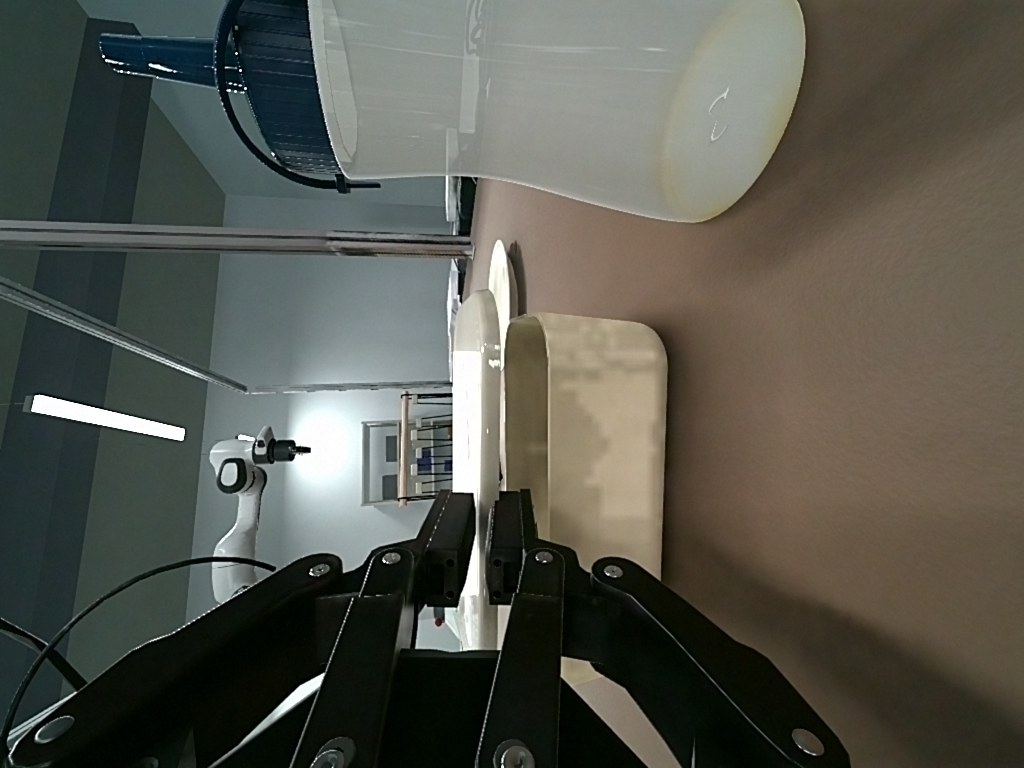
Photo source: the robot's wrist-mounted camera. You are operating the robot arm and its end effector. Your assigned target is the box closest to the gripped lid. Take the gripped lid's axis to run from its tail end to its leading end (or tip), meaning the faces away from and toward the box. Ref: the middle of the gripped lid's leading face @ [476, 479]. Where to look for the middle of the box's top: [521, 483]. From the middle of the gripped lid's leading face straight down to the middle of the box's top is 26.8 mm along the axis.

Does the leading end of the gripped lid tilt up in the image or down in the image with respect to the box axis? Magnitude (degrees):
Down, 1 degree
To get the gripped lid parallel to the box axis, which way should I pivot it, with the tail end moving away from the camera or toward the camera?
Away
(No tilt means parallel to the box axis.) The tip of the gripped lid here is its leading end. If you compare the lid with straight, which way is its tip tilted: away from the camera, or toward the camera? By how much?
Away from the camera, 3 degrees
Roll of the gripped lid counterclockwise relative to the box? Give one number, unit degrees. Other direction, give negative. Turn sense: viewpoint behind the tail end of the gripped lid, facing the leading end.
+2
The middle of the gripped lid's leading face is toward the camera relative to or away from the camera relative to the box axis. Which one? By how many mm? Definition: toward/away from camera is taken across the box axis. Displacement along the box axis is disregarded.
Can't tell exactly from this view: probably between 13.0 mm toward and 1.0 mm toward. I'd look again from closer, or from another side.
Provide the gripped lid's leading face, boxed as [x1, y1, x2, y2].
[462, 276, 501, 753]
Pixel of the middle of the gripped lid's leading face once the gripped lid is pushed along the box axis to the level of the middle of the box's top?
[522, 475]
